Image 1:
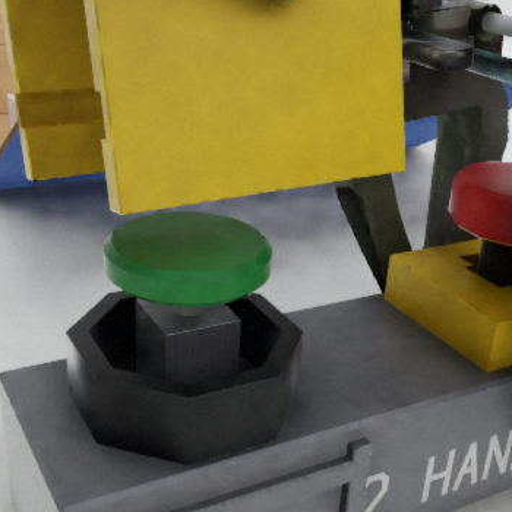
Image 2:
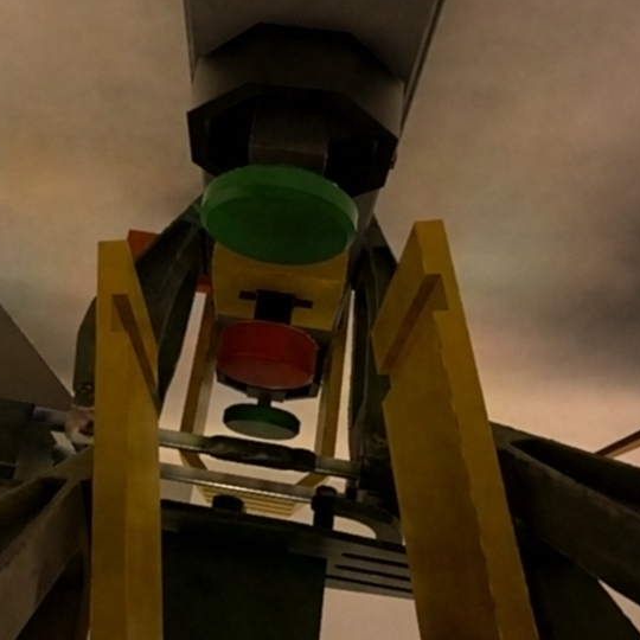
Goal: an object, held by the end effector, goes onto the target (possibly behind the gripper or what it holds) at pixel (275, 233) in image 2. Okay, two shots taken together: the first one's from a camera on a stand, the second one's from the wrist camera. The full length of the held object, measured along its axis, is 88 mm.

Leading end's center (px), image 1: (199, 175)
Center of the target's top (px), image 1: (189, 239)
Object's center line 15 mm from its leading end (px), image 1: (191, 92)
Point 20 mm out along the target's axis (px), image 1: (191, 136)
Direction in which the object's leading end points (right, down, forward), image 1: [0.07, 0.96, 0.26]
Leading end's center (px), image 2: (266, 292)
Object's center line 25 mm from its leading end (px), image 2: (278, 415)
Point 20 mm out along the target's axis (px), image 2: (261, 323)
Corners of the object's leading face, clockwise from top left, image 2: (97, 240), (443, 218), (391, 330), (135, 347)
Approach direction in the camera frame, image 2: [0.17, -0.89, 0.43]
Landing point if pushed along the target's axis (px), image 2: (275, 237)
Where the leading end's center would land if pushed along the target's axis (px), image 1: (197, 237)
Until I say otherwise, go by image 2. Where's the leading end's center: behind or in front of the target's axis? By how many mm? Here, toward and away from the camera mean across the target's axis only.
2 mm behind
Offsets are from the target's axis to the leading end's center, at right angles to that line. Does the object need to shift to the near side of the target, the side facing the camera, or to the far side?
near
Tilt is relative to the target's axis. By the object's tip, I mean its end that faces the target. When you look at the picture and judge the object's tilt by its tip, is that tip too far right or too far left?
The tip is too far left.
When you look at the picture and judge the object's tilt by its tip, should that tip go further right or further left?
The tip should go further right.
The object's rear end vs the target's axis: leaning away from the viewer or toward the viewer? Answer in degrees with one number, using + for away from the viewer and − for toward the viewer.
-2
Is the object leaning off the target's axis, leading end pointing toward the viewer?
No
